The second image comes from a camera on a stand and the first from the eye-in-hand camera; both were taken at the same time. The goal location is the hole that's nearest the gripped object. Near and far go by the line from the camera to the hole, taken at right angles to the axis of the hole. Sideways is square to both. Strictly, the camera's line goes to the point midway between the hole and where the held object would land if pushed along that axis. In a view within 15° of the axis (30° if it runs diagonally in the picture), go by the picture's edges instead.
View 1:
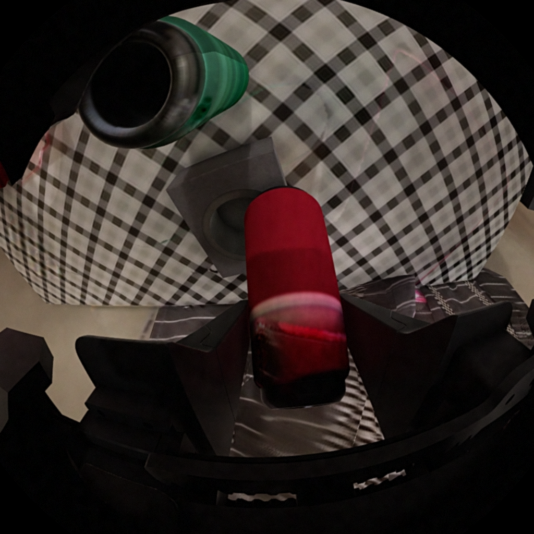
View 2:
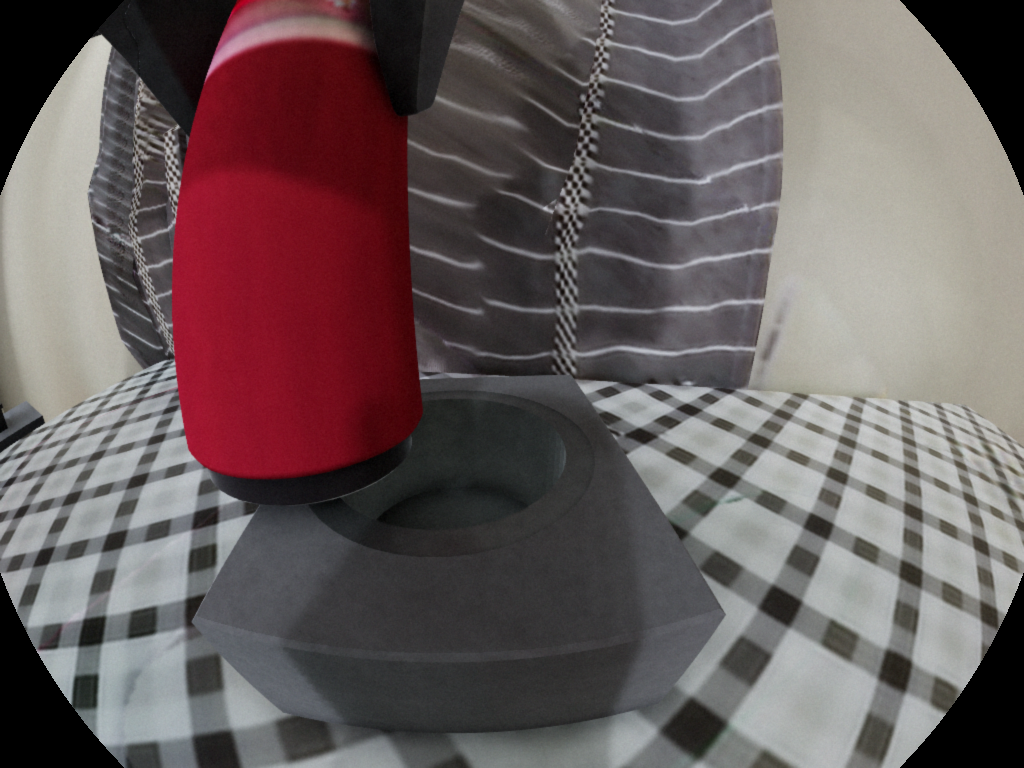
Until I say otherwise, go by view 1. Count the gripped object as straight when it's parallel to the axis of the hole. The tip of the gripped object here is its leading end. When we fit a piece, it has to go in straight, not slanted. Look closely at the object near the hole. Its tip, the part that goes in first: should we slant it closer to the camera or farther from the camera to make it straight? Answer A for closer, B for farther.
B
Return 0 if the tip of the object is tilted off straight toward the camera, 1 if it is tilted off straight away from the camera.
0
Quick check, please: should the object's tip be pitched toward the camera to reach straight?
No
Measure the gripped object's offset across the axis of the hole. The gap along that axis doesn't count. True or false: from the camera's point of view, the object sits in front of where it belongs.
True
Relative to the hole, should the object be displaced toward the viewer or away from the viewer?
Away from the viewer
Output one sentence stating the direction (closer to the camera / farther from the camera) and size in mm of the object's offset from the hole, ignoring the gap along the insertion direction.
The object is 14.9 mm closer to the camera.
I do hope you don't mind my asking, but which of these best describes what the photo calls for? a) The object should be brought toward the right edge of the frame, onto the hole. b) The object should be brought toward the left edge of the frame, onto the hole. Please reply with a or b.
b
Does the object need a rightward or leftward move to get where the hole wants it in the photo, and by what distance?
Leftward, 25.5 mm
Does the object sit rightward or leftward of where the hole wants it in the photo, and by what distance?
Rightward, 25.5 mm
